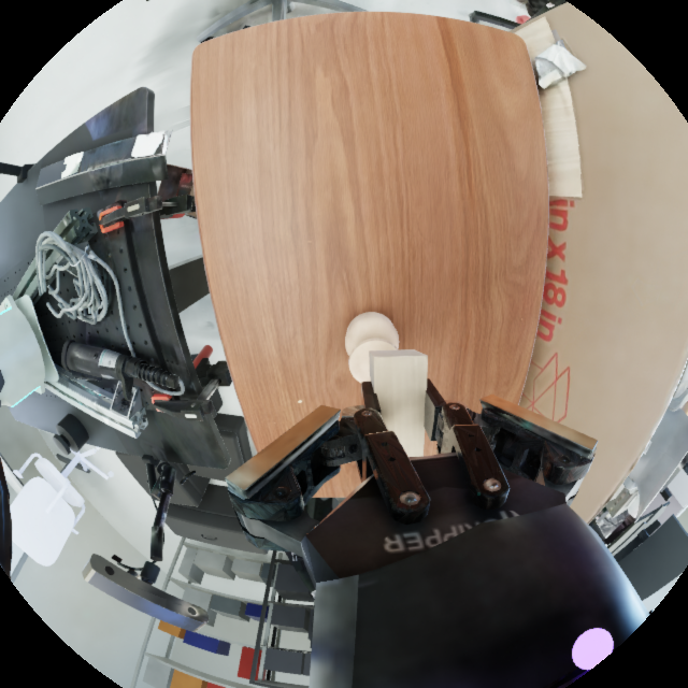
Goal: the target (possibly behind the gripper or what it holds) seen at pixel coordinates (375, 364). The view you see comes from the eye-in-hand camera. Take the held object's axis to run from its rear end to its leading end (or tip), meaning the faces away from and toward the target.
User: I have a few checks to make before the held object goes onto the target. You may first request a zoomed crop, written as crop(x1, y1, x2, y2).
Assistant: crop(300, 300, 450, 450)
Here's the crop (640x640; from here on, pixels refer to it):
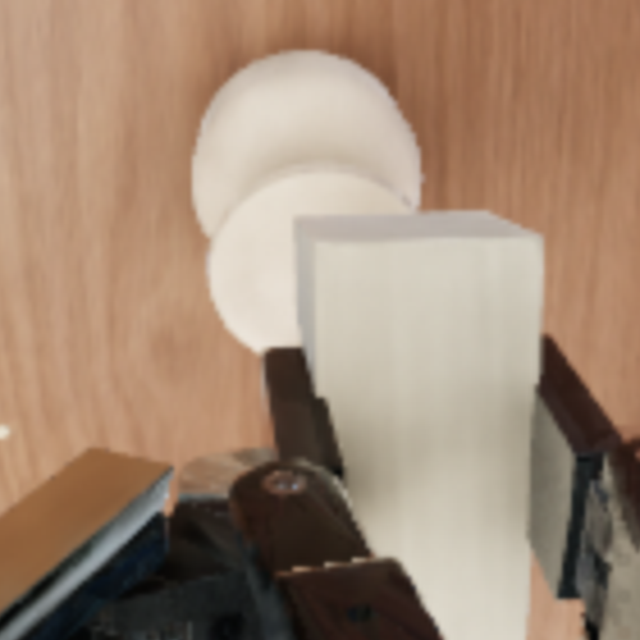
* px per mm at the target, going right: 5.6
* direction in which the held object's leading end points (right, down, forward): [0.01, -0.10, 0.99]
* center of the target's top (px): (320, 275)

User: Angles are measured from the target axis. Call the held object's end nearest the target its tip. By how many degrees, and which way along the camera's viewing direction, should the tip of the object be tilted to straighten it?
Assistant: 18.7° toward the camera

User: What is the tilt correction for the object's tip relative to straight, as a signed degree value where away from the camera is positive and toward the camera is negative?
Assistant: -18.7°
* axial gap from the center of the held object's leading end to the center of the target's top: 40.5 mm
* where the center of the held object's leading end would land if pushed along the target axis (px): (365, 280)
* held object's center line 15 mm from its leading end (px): (408, 441)
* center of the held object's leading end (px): (392, 411)

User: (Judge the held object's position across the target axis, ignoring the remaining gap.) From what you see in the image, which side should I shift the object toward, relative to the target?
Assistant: The left

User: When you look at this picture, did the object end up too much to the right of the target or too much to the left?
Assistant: right

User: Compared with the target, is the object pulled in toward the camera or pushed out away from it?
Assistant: Pushed out

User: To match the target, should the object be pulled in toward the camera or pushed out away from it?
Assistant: Pulled in
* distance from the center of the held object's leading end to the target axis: 8.2 mm
